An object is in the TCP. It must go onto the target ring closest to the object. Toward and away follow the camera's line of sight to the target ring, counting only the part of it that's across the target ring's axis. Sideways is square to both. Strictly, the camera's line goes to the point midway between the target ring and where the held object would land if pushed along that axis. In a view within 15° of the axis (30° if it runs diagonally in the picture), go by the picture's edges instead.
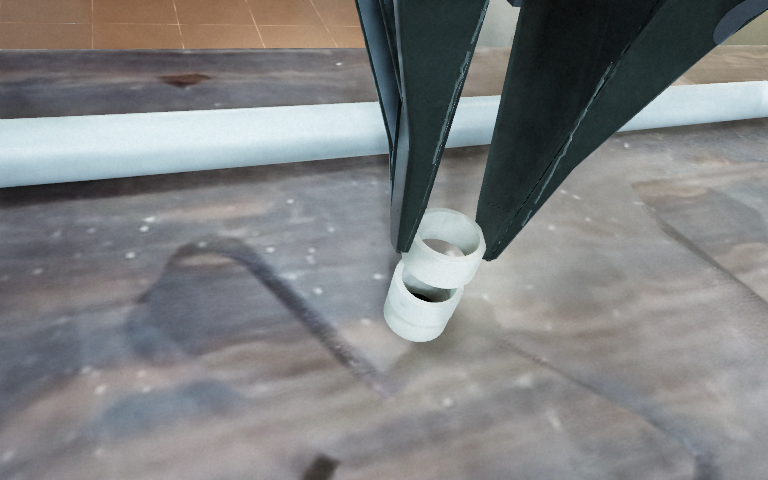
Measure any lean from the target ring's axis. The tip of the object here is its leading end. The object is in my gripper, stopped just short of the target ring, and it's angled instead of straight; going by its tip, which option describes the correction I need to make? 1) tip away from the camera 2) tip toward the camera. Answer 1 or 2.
1
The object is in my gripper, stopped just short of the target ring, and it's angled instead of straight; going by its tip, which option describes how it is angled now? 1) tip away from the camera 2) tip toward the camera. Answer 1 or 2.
2
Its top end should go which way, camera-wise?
Toward the camera.
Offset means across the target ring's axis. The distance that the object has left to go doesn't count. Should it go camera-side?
No.
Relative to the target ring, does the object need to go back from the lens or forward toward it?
Back from the lens, 1.5 mm.
